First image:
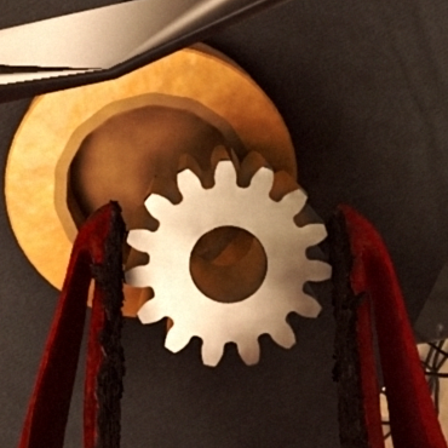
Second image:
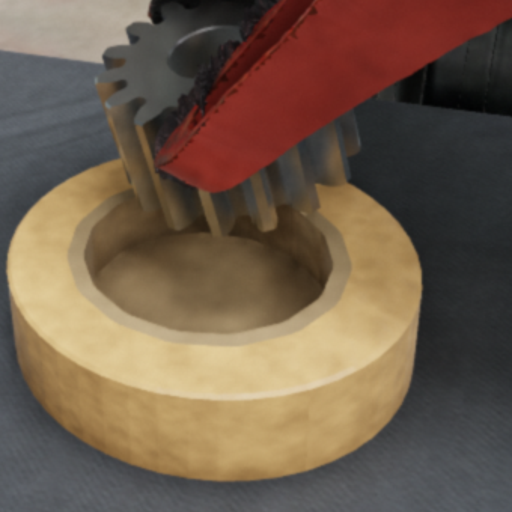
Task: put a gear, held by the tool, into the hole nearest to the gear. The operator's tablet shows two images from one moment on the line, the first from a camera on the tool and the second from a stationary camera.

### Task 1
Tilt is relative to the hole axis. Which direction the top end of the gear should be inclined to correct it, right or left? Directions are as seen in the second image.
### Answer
It should be inclined to the right.
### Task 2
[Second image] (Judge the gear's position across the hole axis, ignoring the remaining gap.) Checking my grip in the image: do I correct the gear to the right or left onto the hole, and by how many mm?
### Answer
Left, 6 mm
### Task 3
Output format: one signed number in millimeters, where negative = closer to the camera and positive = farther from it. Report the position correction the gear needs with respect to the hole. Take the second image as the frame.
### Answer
-16
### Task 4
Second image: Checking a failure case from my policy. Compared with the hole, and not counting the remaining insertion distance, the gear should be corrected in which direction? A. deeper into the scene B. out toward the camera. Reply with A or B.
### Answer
B
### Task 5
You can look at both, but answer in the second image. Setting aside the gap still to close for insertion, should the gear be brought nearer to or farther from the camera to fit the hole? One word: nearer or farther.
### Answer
nearer
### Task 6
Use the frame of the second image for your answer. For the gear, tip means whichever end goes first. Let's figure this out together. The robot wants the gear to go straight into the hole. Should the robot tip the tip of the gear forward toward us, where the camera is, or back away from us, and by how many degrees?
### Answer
Forward toward us, 7 degrees.
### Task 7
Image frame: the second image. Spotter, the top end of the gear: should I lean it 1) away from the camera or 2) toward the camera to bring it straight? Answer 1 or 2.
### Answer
1
